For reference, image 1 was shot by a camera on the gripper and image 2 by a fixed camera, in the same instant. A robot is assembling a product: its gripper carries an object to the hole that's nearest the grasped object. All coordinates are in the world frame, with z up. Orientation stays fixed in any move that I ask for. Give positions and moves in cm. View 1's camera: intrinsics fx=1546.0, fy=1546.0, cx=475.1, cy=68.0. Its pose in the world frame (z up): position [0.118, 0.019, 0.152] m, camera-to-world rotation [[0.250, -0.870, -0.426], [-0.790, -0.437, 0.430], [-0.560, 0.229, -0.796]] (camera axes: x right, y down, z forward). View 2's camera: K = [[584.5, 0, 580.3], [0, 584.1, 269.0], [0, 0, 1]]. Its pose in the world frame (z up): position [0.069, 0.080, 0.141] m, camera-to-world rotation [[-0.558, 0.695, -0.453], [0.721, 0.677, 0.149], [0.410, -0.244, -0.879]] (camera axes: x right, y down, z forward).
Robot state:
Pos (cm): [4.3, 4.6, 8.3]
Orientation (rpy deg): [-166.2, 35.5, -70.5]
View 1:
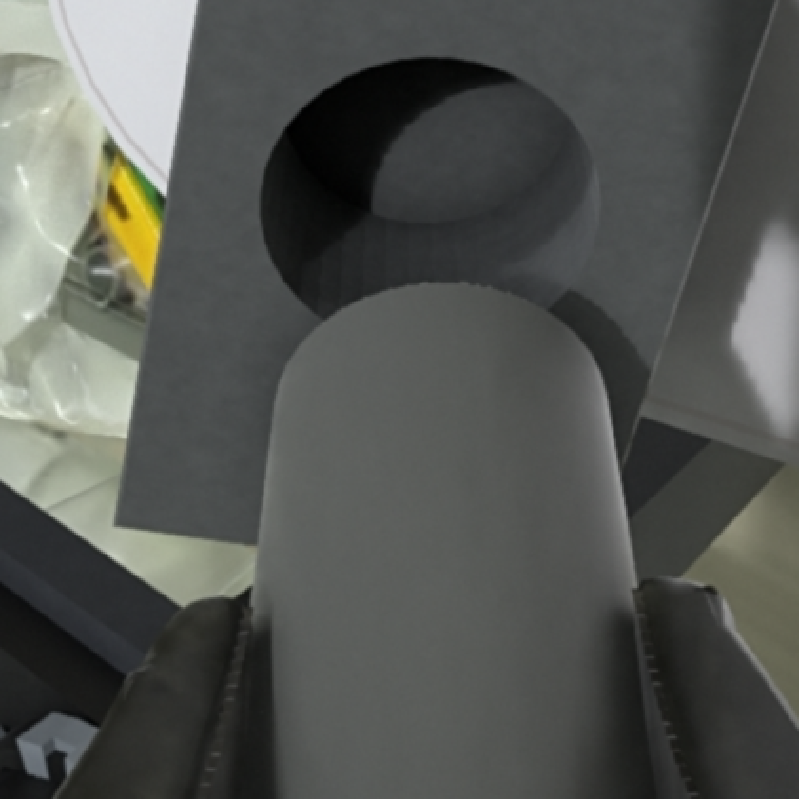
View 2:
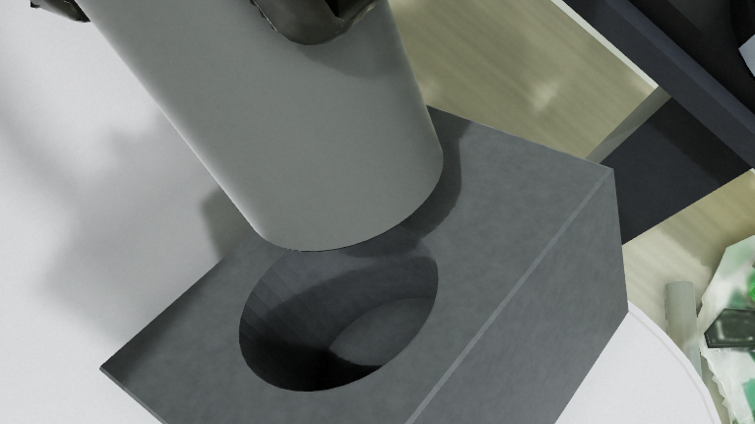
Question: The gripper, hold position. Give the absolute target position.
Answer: [4.3, 4.6, 8.3]
